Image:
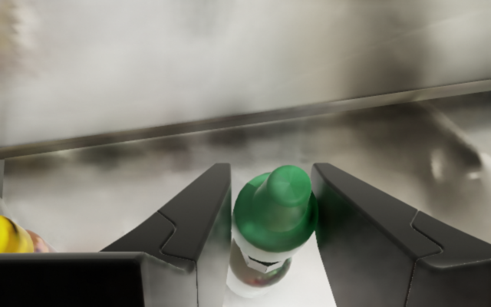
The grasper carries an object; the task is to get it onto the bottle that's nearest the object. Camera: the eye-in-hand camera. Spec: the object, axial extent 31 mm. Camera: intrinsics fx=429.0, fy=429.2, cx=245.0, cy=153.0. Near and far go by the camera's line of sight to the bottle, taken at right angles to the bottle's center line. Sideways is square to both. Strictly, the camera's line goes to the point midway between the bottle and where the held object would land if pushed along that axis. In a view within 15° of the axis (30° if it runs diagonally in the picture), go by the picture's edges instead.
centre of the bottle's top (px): (267, 240)
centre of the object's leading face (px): (270, 224)
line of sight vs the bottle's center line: 15.7°
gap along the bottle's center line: 25.0 mm
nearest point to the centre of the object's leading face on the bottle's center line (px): (276, 216)
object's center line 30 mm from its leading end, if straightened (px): (285, 179)
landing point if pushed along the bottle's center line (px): (261, 247)
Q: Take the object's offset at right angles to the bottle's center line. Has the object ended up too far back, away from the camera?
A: No
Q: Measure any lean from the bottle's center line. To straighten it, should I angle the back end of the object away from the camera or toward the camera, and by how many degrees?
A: Away from the camera, 1.6 degrees
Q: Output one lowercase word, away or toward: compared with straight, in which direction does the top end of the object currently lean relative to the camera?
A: toward
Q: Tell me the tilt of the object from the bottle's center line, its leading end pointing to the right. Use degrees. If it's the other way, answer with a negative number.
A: 1.0
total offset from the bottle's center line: 2.8 mm
